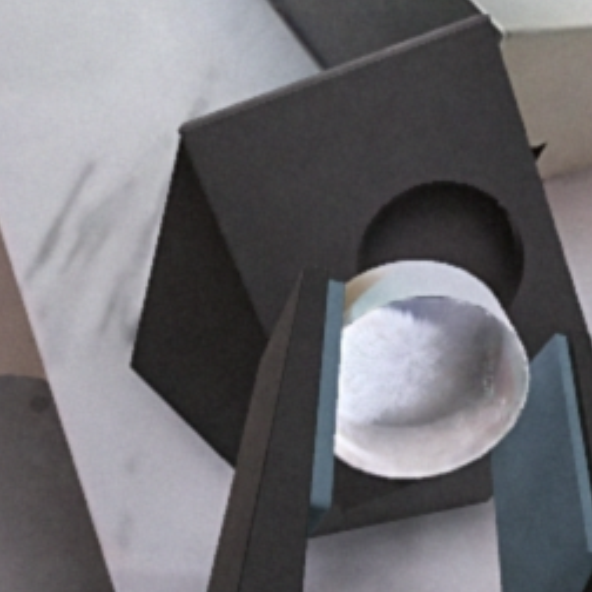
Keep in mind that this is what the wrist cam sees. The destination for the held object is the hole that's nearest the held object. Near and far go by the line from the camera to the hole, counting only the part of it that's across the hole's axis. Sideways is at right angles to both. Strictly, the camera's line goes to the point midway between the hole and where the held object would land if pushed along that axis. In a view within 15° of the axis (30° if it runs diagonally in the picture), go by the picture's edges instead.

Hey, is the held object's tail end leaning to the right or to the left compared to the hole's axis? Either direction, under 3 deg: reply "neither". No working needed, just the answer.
left
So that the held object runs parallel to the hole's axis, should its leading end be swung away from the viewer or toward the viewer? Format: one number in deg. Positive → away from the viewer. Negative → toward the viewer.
+11
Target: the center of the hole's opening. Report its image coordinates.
(441, 265)
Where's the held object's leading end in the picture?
(408, 347)
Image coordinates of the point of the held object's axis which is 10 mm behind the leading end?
(416, 379)
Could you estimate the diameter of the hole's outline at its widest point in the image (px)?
172 px
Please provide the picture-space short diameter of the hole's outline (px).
161 px
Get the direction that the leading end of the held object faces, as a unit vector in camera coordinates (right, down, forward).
[-0.13, -0.43, 0.90]
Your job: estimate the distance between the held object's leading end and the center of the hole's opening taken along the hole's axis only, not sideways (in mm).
38.1 mm
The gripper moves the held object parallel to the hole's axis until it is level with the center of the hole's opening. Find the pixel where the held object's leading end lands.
(382, 286)
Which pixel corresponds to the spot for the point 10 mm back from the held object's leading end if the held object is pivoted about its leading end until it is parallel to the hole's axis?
(417, 368)
